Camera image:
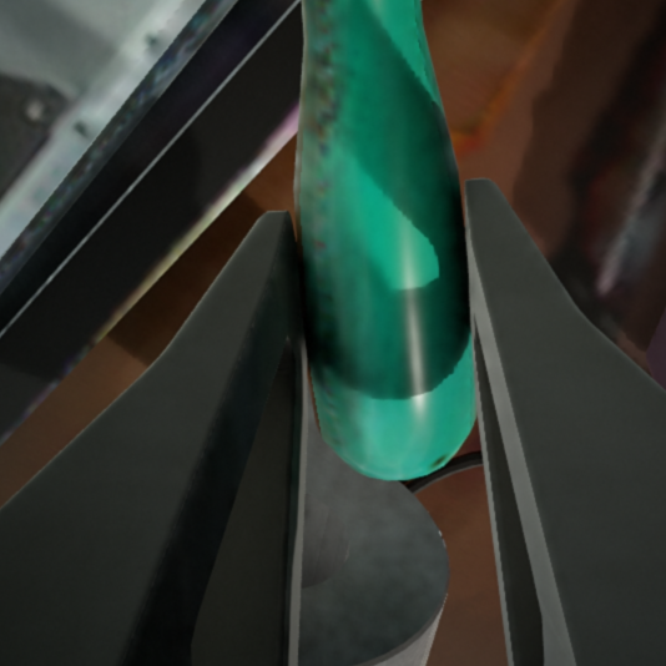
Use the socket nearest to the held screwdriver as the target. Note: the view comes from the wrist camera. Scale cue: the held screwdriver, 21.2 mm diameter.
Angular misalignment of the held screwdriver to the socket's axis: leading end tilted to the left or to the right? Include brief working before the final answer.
Leading end at (398, 445)
50 mm back along its center line: (370, 87)
If it were straight, that would be at (493, 77)
The difference has a component of 117.5 px to the left
At about 9.28 px/mm, that's 117.5 / 9.28 = 12.7 mm
Its back end leans asin(12.7 / 50) = 15° that way, so its leading end points to the right
Answer: right
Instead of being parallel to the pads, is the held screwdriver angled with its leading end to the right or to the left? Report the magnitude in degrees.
left, 1°
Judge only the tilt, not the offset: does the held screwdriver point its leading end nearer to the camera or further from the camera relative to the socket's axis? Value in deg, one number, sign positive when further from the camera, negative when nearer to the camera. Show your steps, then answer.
If it were straight, the held screwdriver would be seen about 57° from end-on
It's seen about 49° from end-on
Its back end leans 57 - 49 = 8° nearer to the camera, so its leading end points further from the camera
Answer: 8
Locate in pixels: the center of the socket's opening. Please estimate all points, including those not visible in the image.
(267, 533)
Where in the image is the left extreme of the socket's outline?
(184, 514)
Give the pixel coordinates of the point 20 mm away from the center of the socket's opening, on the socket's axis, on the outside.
(290, 414)
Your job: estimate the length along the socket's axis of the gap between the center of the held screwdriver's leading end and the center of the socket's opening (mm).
18.9 mm
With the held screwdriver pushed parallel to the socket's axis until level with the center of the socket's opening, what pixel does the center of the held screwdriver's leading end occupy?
(370, 555)
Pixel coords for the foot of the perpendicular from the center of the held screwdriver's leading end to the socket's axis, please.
(289, 421)
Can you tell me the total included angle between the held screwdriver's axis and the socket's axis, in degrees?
17°
